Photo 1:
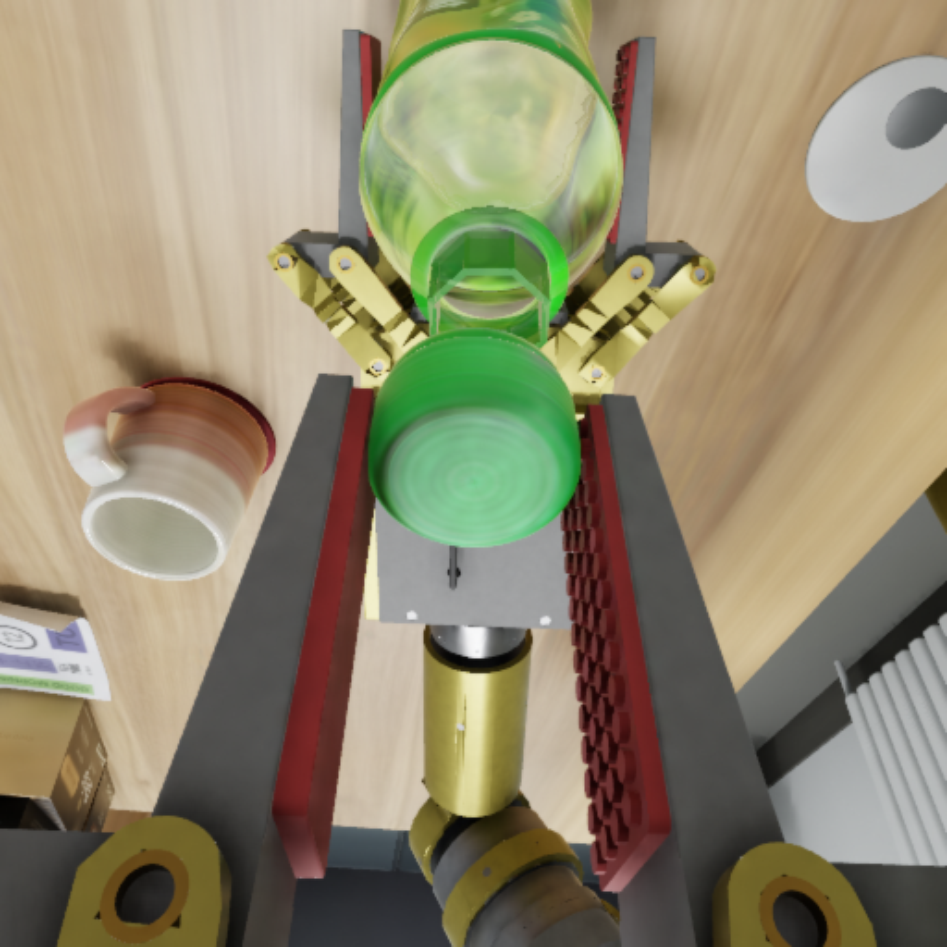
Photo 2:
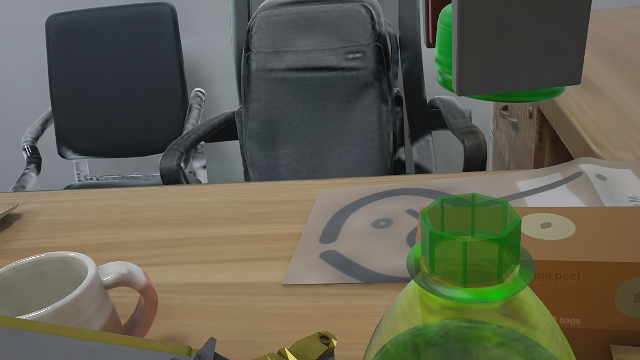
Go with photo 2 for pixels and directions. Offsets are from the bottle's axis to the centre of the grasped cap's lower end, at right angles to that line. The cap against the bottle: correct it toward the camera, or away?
toward the camera
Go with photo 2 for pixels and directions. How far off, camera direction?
4.2 mm too far from the camera.
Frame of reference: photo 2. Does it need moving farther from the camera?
No.
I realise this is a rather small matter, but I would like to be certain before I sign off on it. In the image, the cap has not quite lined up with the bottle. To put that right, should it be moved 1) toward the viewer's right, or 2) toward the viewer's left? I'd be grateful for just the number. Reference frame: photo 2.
2
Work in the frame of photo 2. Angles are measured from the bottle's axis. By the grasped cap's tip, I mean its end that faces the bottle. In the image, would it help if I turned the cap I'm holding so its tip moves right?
Yes
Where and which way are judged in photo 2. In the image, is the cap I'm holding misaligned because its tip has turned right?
No
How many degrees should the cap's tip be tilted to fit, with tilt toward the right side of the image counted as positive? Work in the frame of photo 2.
6°
